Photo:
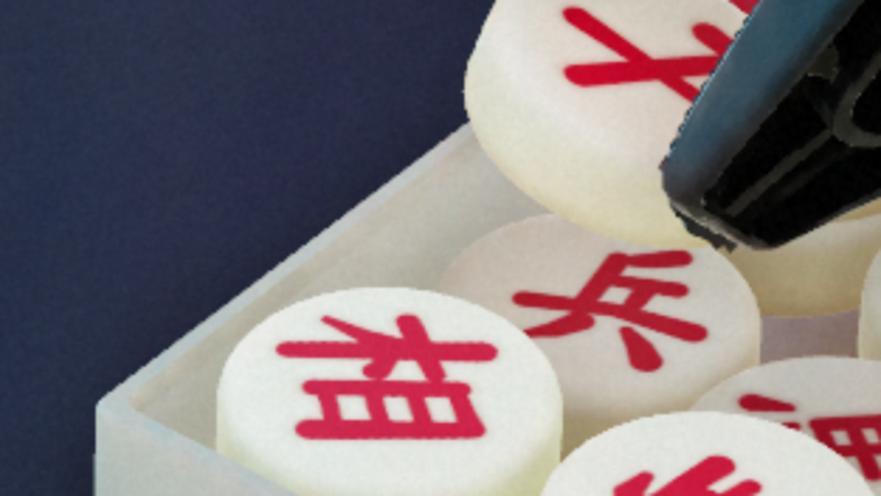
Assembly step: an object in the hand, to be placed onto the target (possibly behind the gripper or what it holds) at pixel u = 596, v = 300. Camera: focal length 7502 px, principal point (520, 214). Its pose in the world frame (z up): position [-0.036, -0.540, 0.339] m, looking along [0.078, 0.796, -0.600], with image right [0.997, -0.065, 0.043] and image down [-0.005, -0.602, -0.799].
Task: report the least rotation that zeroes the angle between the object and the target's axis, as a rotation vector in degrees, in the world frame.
[-2, -16, 0]

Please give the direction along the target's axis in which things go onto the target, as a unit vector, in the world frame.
[0.00, 0.00, -1.00]

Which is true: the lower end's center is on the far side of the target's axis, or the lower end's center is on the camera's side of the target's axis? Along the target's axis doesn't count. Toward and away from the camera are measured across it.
Camera's side

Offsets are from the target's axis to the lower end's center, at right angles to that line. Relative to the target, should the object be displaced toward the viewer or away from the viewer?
Away from the viewer

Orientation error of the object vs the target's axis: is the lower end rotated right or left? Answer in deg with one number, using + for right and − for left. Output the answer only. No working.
-16

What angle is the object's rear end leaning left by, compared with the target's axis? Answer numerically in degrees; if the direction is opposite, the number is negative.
-16

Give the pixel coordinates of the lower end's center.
(617, 146)

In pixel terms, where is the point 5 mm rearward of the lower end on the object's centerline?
(638, 98)

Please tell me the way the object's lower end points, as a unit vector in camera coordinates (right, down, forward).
[-0.32, 0.74, 0.58]

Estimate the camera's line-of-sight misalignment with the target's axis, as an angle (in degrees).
53°

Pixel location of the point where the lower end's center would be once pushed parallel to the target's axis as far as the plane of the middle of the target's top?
(606, 320)
